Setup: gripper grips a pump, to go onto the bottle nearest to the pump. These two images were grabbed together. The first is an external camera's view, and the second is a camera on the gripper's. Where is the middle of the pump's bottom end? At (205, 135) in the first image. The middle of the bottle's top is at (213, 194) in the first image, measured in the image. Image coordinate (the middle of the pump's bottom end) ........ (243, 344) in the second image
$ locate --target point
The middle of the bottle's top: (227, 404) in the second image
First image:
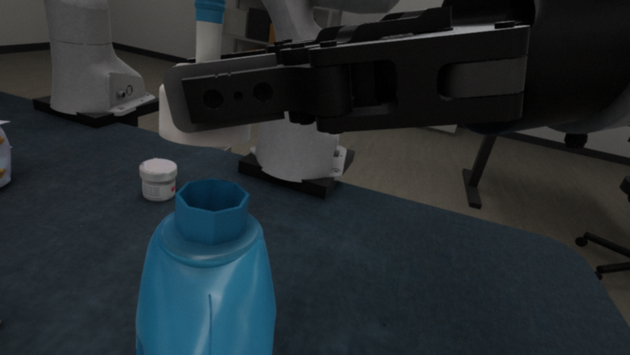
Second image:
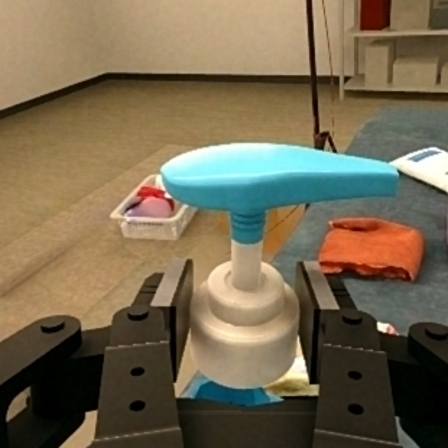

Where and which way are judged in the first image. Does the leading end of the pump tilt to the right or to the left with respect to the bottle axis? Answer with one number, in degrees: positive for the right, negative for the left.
0

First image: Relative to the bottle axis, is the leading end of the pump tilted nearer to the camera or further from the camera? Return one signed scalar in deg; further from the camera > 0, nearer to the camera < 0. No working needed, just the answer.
-7

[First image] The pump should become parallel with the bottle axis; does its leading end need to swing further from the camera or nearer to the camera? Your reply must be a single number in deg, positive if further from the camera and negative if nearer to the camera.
7

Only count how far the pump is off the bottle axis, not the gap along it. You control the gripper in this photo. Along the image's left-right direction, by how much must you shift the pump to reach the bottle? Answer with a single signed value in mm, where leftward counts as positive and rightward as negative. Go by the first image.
-4 mm

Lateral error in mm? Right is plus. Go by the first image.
-4 mm

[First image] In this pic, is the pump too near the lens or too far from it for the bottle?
Too far

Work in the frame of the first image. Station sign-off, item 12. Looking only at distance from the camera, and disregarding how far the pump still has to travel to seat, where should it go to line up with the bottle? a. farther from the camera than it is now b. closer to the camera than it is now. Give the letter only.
b
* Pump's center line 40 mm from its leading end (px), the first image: (209, 30)
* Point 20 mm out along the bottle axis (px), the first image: (215, 150)
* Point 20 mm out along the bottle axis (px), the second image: (220, 363)
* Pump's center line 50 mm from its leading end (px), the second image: (247, 214)
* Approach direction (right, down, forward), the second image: [0.10, 0.89, 0.44]
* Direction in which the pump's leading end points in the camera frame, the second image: [-0.03, 0.90, 0.43]
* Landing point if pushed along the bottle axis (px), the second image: (250, 392)
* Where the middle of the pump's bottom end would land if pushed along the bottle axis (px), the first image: (204, 184)

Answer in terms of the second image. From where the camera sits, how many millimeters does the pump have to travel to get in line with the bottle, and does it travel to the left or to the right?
9 mm, to the left

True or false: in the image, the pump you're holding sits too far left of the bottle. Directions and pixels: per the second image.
False

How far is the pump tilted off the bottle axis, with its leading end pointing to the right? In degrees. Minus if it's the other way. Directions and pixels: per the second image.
-7
